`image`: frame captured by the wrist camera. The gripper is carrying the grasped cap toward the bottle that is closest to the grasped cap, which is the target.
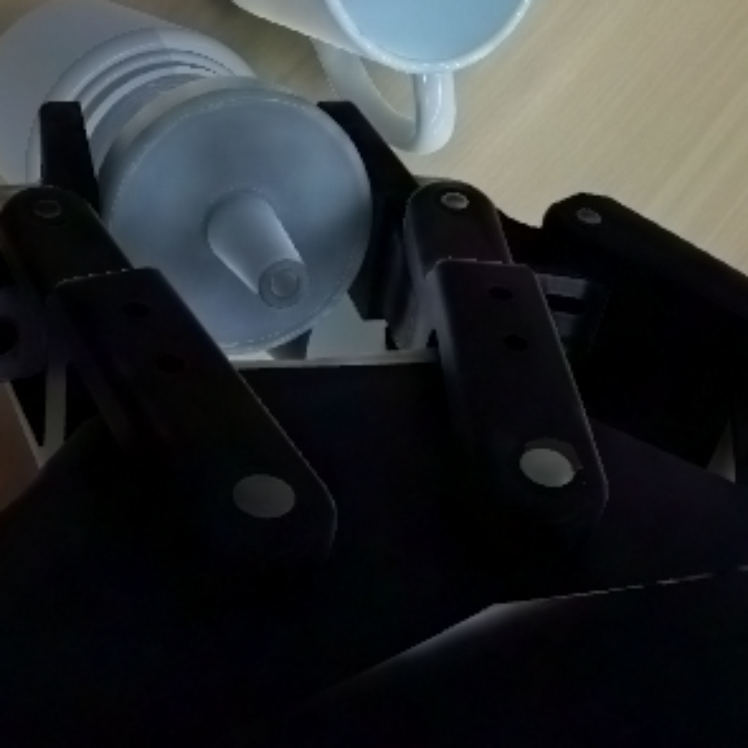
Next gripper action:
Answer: Tilt the grasped cap's tail end 12° right and 2° down in the image, pivoting on its leading end. Move the grasped cap 2 mm right and 2 mm down in the image. Then guide it straight on.
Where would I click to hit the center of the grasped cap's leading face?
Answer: [225, 207]
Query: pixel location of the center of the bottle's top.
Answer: [187, 182]
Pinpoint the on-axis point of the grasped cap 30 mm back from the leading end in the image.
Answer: [277, 273]
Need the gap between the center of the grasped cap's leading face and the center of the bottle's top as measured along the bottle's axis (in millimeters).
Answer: 20 mm
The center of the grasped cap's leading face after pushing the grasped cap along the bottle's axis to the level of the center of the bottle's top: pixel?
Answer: [177, 172]
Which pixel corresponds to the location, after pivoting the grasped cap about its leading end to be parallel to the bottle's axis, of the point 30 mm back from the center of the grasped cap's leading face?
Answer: [323, 279]
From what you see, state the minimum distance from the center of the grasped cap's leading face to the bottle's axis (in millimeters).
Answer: 3 mm
